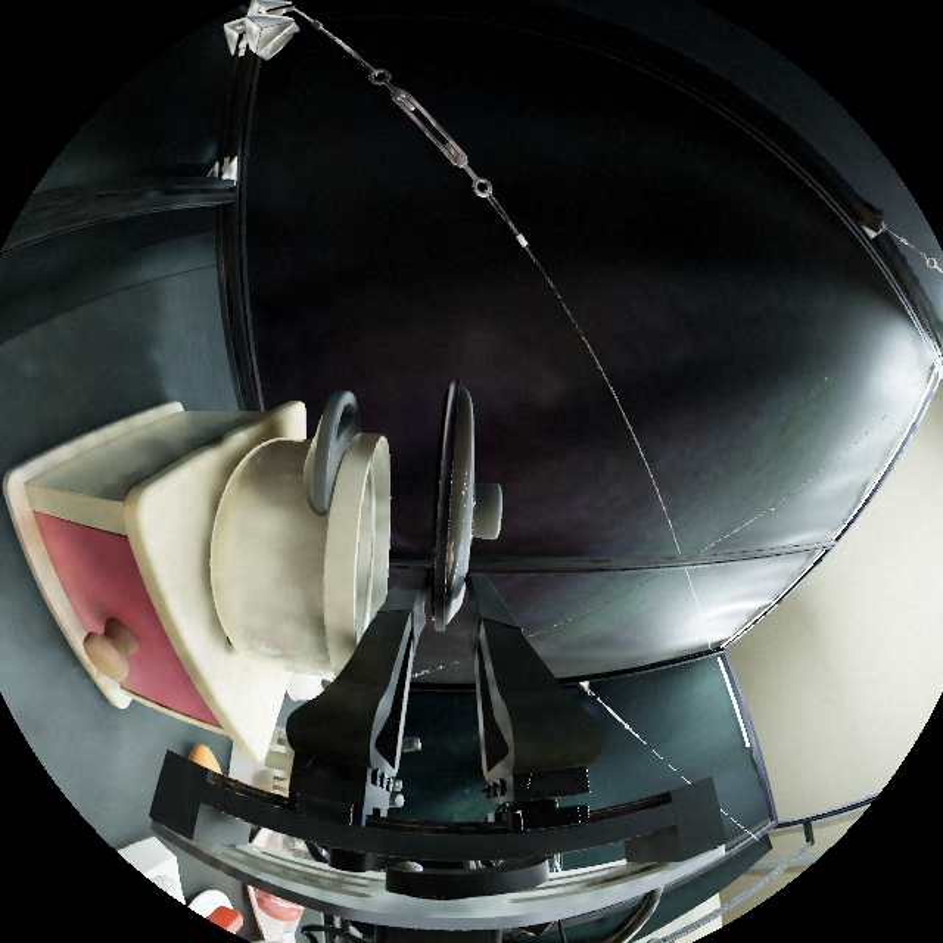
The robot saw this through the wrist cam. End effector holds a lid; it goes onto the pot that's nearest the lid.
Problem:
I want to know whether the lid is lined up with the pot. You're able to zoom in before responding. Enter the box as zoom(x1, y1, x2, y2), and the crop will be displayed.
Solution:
zoom(100, 300, 670, 870)
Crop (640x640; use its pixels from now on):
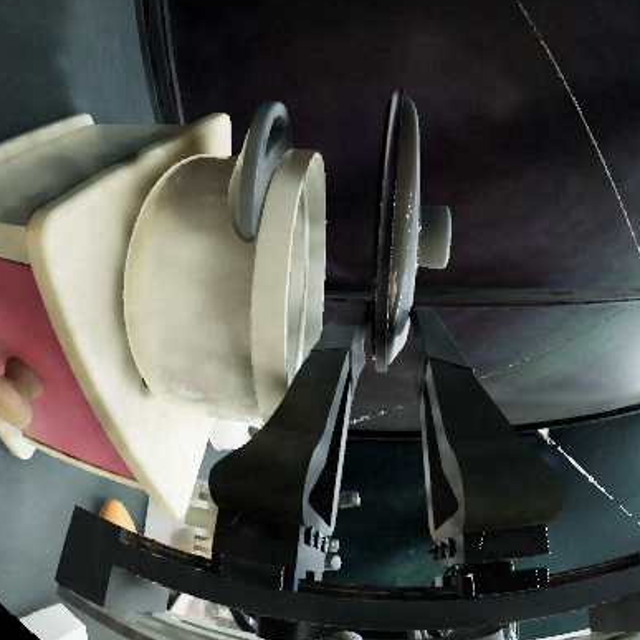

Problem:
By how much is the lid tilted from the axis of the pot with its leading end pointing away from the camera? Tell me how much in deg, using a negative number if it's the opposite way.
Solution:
+5

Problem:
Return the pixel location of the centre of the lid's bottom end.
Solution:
(382, 229)

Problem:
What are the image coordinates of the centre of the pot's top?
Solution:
(311, 295)

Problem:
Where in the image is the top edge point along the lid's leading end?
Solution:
(390, 108)

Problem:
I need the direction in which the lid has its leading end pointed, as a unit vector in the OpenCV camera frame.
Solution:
[-1.00, -0.06, -0.04]

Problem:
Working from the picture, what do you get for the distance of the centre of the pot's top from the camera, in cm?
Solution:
16.6 cm

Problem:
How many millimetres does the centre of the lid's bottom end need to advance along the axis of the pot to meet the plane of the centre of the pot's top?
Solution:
27.6 mm

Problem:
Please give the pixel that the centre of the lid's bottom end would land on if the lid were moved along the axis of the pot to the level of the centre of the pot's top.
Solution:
(318, 225)

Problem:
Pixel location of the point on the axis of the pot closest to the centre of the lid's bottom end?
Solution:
(380, 299)
